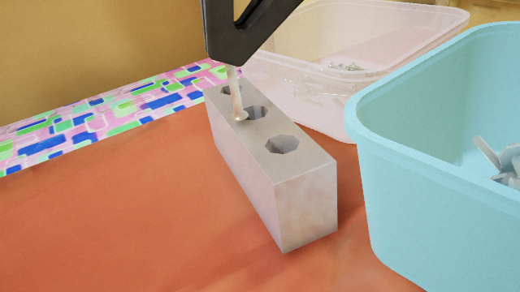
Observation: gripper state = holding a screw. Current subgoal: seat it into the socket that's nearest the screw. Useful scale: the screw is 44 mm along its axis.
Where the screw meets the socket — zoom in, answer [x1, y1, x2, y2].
[190, 30, 310, 150]
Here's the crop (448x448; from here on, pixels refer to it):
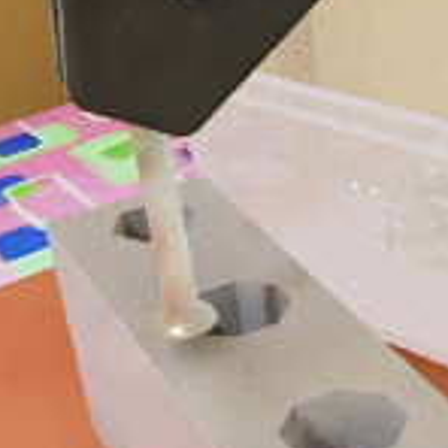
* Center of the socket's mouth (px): [235, 308]
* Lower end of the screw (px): [186, 329]
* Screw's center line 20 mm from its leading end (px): [157, 176]
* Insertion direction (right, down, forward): [0.13, 0.82, 0.56]
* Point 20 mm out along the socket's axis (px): [211, 160]
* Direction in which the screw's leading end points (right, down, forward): [0.14, 0.82, 0.56]
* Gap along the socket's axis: 2.0 mm

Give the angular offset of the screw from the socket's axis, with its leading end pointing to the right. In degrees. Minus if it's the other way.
0

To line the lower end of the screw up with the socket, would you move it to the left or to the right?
Right

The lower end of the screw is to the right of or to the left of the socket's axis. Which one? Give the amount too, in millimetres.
Left, 6.3 mm

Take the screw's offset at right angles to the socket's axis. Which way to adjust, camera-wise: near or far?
Far.

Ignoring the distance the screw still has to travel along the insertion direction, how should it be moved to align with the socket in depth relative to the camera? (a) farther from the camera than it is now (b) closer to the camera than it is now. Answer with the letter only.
a
